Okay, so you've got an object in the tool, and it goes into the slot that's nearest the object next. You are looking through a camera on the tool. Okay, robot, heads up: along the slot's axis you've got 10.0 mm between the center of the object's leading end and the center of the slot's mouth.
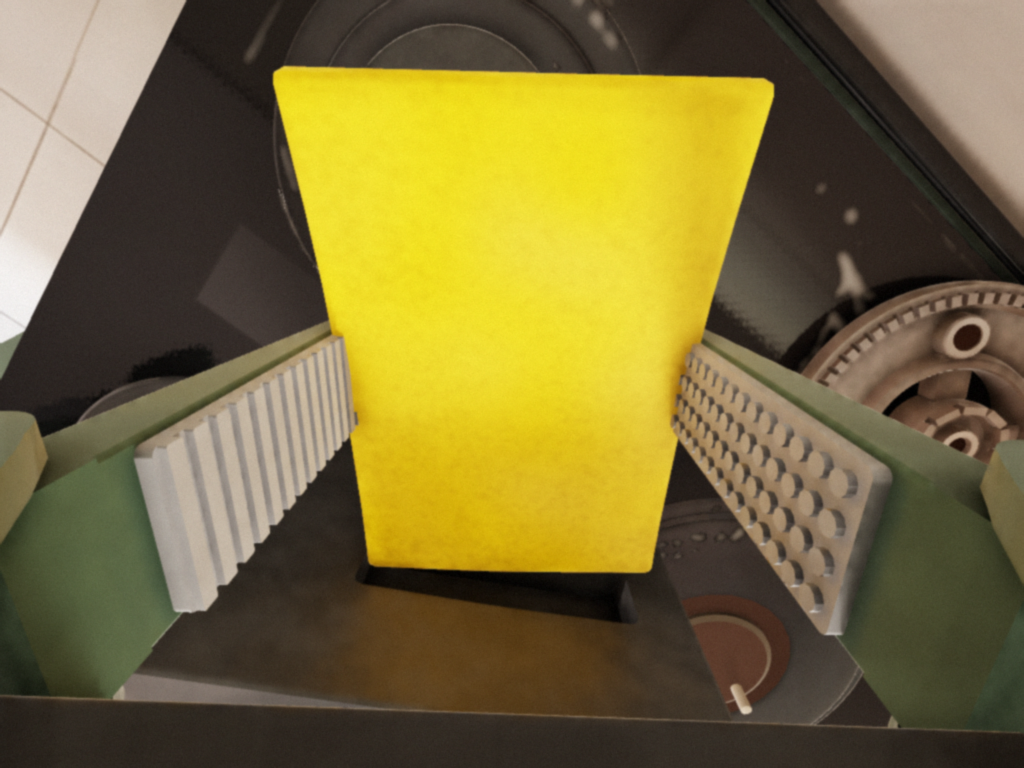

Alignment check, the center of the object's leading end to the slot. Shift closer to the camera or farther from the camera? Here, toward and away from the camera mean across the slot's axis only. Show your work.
Leading end at [510, 545], slot at [499, 578]
Gap along the axis ≈ 10.0 mm
Pushed straight in, it lands at [504, 572]
Its miss has a component of 6.6 px farther from the camera
Scale that way ≈ 2.29 px/mm
Offset = 6.6 / 2.29 = 2.9 mm
Final answer: closer
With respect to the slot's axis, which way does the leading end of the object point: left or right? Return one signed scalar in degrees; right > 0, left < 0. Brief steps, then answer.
Leading end at [510, 545]
50 mm back along its center line: [514, 405]
If it were straight, that would be at [542, 390]
The difference has a component of 23.7 px left
At about 3.9 px/mm, that's 23.7 / 3.9 = 6.1 mm
Its rear end leans asin(6.1 / 50) = 7° that way, so its leading end points right
Final answer: 7
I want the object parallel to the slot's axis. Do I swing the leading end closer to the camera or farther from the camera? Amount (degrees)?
closer, 13°
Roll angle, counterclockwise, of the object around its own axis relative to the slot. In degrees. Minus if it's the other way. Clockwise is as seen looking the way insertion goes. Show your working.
Across its leading end, its midline runs from [376, 542] to [643, 549]
Matched to the slot, that would run from [377, 540] to [644, 551]
So it's rolled about 1° counterclockwise
Final answer: 1
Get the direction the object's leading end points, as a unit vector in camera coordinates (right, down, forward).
[-0.02, 0.86, 0.50]
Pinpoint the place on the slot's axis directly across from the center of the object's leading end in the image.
[505, 551]
